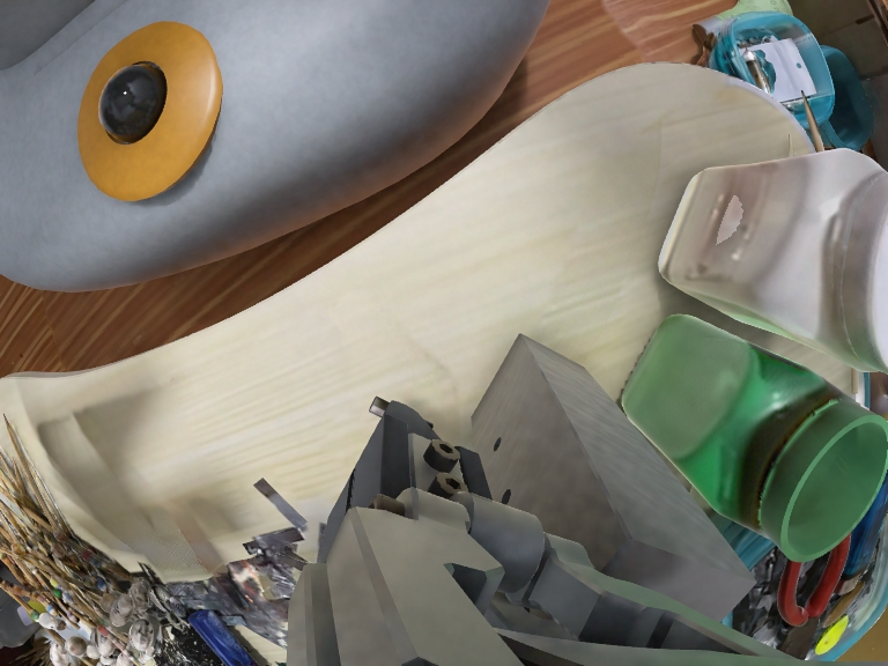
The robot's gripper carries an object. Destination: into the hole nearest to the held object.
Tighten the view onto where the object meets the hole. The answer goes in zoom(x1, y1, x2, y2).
zoom(320, 300, 590, 570)
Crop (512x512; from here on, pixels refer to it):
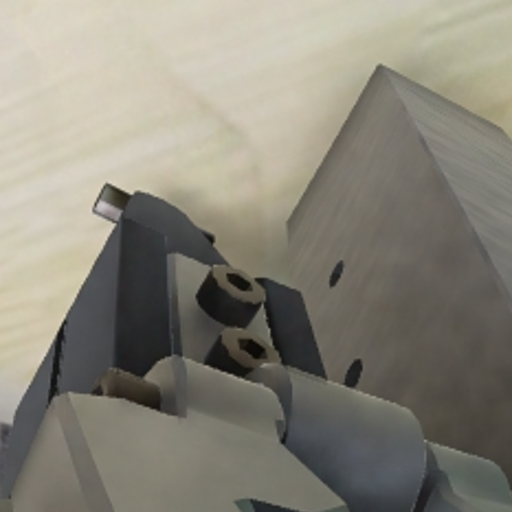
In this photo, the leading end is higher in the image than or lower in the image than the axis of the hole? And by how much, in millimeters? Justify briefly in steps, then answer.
Leading end at (207, 250), hole at (352, 376)
Gap along the axis ≈ 25.3 mm
Pushed straight in, it lands at (367, 324)
Its miss has a component of 53.5 px up in the image
Scale that way ≈ 7.11 px/mm
Offset = 53.5 / 7.11 = 7.5 mm
So: 7.5 mm higher
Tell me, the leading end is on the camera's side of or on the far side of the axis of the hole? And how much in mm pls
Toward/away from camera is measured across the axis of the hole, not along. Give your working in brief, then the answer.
Leading end at (207, 250), hole at (352, 376)
Gap along the axis ≈ 25.3 mm
Pushed straight in, it lands at (367, 324)
Its miss has a component of 8.4 px away from the camera
Scale that way ≈ 2.39 px/mm
Offset = 8.4 / 2.39 = 3.5 mm
So: 3.5 mm to the far side
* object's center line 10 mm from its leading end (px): (141, 218)
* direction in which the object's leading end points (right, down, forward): [0.88, 0.46, 0.14]
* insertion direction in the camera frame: [0.89, 0.45, 0.07]
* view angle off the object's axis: 78 deg
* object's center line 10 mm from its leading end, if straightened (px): (141, 217)
